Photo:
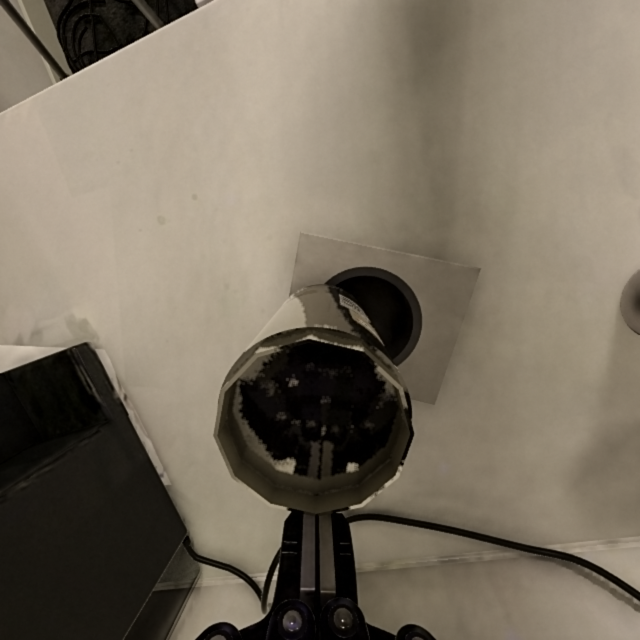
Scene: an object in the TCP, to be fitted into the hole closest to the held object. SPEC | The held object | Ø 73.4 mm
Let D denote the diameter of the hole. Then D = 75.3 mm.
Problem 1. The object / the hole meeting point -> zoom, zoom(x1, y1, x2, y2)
zoom(140, 230, 460, 550)
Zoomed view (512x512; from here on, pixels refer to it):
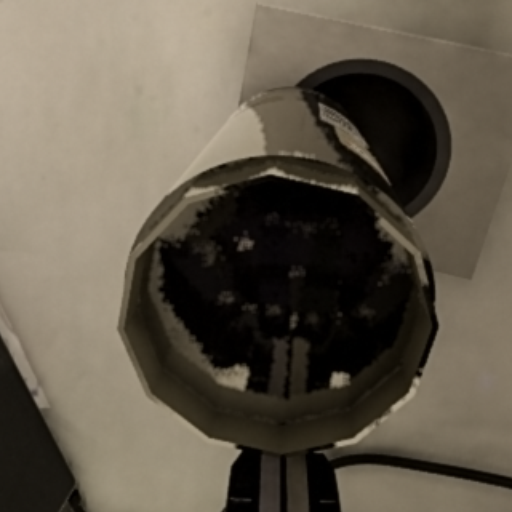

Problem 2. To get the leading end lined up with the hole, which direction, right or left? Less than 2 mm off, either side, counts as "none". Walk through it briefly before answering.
Leading end at (290, 161), hole at (358, 149)
Gap along the axis ≈ 6.6 mm
Pushed straight in, it lands at (292, 157)
Its miss has a component of 65.9 px left
Scale that way ≈ 2.01 px/mm
Offset = 65.9 / 2.01 = 32.8 mm
Final answer: Right

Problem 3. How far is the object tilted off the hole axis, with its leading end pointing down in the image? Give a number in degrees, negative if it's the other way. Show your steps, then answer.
Leading end at (290, 161)
50 mm back along its center line: (287, 196)
If it were straight, that would be at (274, 196)
The difference has a component of 0.4 px down in the image
At about 2.44 px/mm, that's 0.4 / 2.44 = 0.2 mm
Its rear end leans asin(0.2 / 50) = 0° that way
Final answer: 0

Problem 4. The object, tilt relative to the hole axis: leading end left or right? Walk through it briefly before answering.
Leading end at (290, 161)
50 mm back along its center line: (287, 196)
If it were straight, that would be at (274, 196)
The difference has a component of 13.0 px right
At about 2.56 px/mm, that's 13.0 / 2.56 = 5.1 mm
Its rear end leans asin(5.1 / 50) = 6° that way, so its leading end points left
Final answer: Left

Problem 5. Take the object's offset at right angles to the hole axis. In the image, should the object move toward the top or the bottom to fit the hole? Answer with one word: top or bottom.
top

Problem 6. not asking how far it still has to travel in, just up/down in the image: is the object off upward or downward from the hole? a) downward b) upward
a

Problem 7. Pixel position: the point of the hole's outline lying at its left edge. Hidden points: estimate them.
(282, 147)

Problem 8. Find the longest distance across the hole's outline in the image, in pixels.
154 px

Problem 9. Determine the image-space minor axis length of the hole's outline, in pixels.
147 px

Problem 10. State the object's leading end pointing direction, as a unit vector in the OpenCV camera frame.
[0.03, -0.24, 0.97]

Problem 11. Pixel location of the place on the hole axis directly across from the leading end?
(358, 153)
